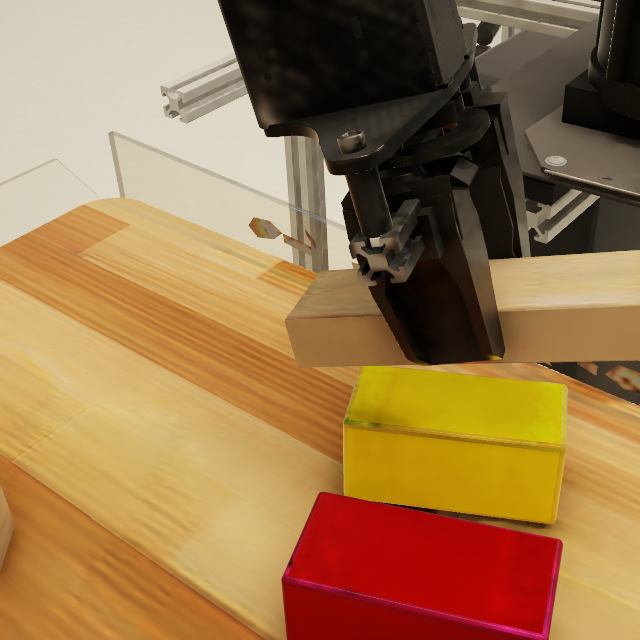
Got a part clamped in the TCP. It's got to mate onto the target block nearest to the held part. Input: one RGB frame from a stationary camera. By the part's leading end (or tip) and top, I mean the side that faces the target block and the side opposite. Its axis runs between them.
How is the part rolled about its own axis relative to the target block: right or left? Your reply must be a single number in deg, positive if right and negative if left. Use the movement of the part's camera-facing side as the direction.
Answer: -6
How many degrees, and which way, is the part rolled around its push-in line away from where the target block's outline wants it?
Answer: 6° clockwise.
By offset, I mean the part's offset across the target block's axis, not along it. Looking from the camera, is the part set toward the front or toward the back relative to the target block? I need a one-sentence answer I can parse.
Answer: It is set toward the front.
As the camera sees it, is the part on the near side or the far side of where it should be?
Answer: the near side
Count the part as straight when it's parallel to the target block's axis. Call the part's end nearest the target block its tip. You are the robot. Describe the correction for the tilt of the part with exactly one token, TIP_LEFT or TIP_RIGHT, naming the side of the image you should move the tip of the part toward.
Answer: TIP_LEFT
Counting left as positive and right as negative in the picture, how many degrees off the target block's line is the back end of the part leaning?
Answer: 12°
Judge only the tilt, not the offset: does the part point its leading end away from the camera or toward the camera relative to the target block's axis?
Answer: Toward
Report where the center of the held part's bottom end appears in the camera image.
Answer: (472, 336)
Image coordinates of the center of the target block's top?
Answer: (457, 401)
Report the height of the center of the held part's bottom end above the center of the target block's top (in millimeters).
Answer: 24.9 mm
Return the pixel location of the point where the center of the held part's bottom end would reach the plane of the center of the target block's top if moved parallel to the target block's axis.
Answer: (468, 408)
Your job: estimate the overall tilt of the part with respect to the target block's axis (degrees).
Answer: 14 degrees
